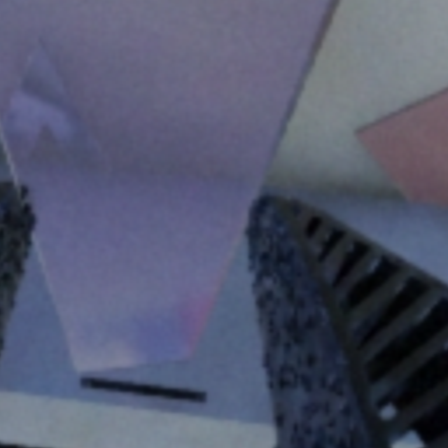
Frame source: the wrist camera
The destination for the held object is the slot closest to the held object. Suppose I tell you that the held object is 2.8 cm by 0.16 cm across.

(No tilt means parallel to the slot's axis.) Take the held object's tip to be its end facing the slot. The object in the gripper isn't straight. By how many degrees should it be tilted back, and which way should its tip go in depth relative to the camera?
11.5°, tip toward the camera
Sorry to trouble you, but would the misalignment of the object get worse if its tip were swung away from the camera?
Yes
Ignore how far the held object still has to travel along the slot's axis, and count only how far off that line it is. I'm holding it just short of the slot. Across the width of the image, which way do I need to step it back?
To the right.
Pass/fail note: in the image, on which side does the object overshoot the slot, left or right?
Left
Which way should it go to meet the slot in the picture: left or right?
Right
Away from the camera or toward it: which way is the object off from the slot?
away
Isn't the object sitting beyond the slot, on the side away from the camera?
Yes
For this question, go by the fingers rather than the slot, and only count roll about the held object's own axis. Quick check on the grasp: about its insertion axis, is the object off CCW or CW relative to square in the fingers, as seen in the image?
CCW
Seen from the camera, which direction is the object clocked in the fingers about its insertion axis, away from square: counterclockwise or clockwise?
counterclockwise
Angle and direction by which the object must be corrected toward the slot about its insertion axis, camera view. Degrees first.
14.6° clockwise
